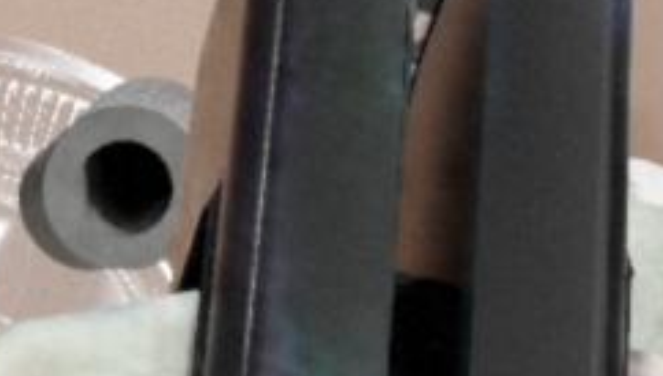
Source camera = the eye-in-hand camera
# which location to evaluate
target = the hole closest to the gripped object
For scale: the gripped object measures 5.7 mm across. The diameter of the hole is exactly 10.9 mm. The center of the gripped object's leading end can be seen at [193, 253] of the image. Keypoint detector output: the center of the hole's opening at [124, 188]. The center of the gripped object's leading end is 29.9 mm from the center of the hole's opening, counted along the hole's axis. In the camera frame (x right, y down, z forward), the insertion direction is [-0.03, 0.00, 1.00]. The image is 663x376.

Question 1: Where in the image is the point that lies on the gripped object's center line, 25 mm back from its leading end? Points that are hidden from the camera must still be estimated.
[208, 259]
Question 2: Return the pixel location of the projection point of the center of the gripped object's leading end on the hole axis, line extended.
[102, 220]
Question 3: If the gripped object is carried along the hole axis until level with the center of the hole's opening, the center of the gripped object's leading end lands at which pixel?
[207, 218]
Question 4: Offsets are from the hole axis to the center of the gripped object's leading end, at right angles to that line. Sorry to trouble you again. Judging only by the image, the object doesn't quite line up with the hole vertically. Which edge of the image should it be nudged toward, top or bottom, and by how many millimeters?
Top, 3.4 mm
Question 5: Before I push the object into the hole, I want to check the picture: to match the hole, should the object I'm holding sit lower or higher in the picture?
higher
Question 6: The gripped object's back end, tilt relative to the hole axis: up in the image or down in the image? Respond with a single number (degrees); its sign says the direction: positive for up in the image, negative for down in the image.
6
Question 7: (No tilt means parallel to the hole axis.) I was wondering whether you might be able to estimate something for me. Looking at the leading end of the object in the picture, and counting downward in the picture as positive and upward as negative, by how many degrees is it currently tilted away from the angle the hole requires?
+6°
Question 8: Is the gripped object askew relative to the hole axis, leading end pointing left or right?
Left
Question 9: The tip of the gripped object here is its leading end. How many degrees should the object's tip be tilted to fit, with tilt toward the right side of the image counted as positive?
6°
